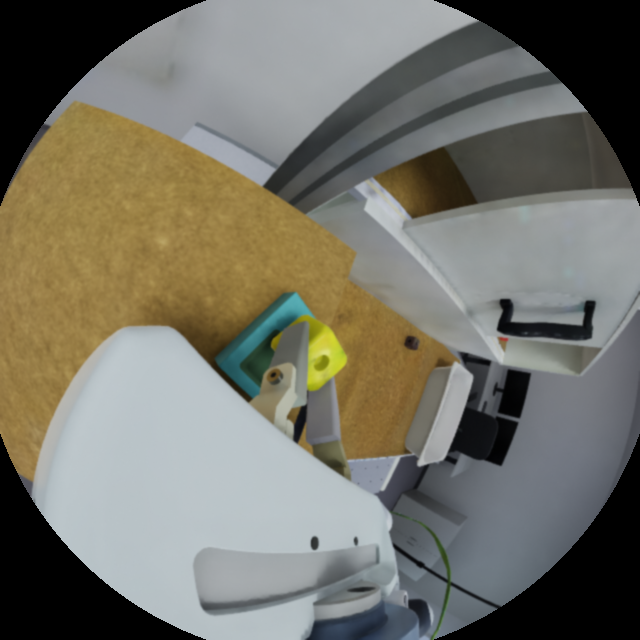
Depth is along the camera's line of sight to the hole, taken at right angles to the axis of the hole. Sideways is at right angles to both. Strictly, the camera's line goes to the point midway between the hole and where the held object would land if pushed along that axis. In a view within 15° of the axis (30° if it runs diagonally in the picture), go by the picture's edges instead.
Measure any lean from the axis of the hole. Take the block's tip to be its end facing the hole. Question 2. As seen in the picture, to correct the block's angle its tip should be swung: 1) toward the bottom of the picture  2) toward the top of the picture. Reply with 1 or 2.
1
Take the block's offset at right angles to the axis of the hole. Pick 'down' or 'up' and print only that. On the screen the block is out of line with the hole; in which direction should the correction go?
down
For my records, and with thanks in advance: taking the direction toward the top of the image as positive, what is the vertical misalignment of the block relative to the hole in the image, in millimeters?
+24.9 mm
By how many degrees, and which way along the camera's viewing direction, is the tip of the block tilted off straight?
6° toward the camera
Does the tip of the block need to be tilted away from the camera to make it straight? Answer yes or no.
yes
